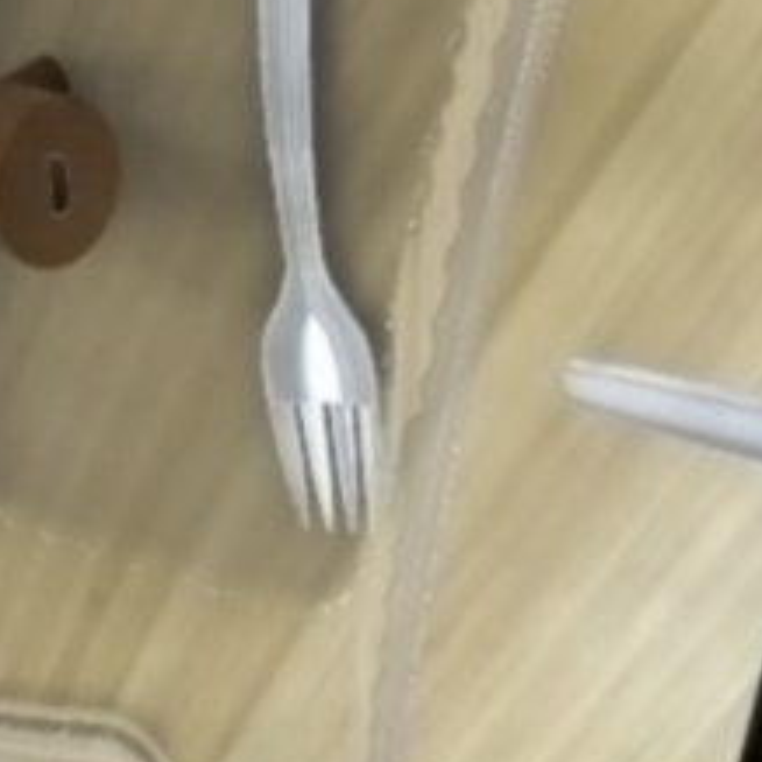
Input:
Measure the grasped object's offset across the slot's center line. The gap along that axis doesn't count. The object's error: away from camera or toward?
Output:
Away from the camera.
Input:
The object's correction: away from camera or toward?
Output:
Toward the camera.
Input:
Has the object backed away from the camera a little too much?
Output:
Yes
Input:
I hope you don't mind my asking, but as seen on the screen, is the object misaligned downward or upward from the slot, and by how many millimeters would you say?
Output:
Downward, 8 mm
